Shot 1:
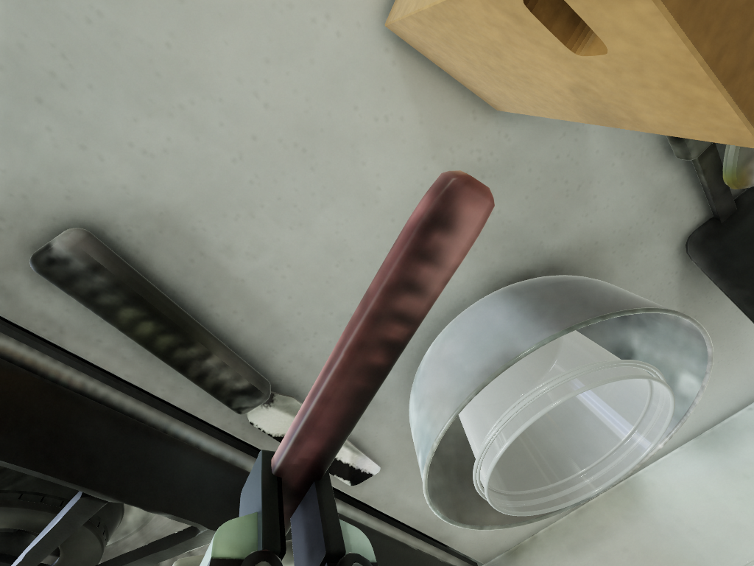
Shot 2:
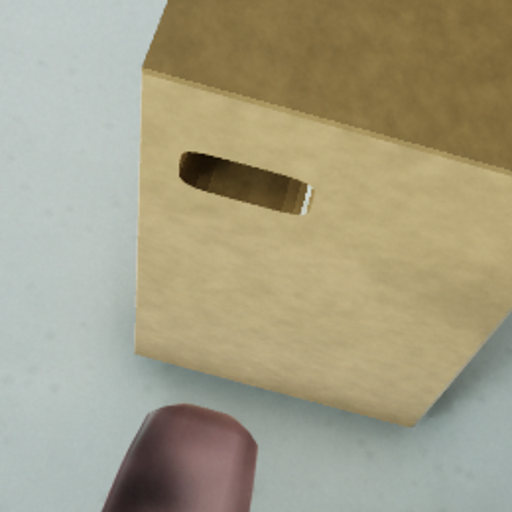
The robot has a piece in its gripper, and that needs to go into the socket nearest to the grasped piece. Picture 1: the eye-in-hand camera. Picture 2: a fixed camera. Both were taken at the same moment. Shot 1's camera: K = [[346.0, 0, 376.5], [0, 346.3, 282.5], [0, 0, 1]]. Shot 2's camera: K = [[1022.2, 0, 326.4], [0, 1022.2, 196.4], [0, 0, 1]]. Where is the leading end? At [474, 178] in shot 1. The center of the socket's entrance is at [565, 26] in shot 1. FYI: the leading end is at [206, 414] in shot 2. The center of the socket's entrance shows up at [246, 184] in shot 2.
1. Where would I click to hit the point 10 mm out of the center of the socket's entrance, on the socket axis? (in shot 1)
[535, 75]
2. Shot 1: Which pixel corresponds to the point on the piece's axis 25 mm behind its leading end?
[424, 259]
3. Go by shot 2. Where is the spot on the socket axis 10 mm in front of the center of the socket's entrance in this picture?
[229, 241]
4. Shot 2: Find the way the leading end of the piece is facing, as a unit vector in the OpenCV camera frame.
[0.21, -0.83, 0.52]
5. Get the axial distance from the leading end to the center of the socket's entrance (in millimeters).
34.2
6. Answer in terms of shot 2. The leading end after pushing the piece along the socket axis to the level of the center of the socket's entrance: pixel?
[265, 206]
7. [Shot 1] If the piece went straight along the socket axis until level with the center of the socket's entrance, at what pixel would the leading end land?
[559, 39]
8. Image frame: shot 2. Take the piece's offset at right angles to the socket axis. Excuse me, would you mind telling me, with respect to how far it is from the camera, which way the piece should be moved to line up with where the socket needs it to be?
Nearer the camera
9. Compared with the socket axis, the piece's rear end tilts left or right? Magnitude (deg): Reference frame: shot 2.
0 deg
